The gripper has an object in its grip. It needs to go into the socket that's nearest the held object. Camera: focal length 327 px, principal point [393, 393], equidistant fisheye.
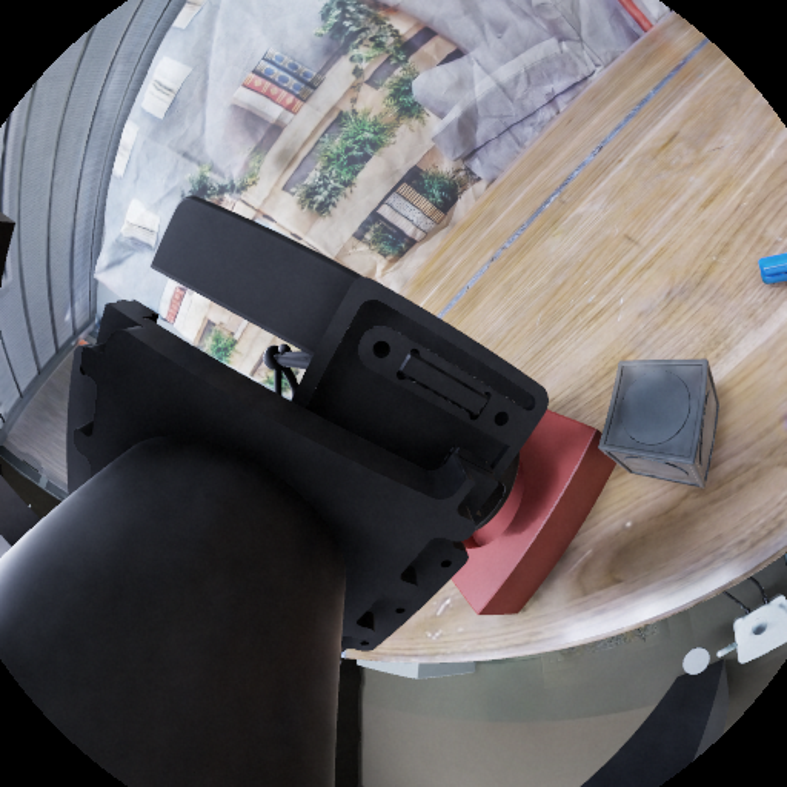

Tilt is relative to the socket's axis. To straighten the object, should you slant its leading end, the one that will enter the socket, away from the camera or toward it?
away
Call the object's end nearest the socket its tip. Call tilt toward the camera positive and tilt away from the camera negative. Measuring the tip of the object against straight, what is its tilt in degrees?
+6°
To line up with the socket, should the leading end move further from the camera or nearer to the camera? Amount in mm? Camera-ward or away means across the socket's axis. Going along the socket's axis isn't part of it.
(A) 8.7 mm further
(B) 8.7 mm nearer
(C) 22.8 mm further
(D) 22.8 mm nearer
C
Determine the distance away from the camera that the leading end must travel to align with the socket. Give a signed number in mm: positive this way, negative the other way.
22.8
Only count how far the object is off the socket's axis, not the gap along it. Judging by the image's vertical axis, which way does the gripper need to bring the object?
Down
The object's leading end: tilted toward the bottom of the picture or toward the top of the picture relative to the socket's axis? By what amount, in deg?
down, 1°
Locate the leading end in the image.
[474, 474]
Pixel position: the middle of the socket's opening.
[477, 491]
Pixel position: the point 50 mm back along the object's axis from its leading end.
[407, 444]
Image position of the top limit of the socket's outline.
[497, 438]
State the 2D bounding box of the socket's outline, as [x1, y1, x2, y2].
[438, 438, 523, 548]
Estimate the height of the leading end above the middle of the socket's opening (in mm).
29.7 mm
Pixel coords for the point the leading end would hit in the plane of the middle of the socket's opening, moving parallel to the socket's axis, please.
[503, 485]
